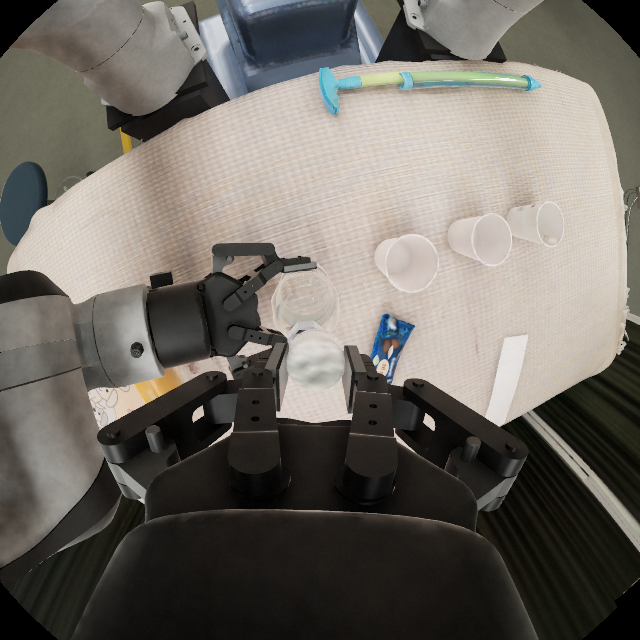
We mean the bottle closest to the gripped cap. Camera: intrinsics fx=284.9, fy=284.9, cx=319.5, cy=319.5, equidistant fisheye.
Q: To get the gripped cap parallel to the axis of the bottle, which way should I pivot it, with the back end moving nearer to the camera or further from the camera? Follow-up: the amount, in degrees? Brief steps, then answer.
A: If it were straight, the gripped cap would be seen about 25° from end-on
It's seen about 23° from end-on
Its back end leans 25 - 23 = 2° nearer to the camera, so its leading end points further from the camera
Final answer: 2 degrees further

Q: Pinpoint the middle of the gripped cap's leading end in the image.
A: (316, 354)

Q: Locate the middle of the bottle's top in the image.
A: (307, 345)

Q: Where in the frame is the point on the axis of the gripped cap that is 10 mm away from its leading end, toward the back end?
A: (315, 361)

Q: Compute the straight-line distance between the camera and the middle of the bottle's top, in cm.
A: 18.1 cm

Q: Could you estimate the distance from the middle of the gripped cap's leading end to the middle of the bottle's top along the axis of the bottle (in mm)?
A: 16.8

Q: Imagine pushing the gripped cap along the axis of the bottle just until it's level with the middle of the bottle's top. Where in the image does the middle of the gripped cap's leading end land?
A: (314, 343)
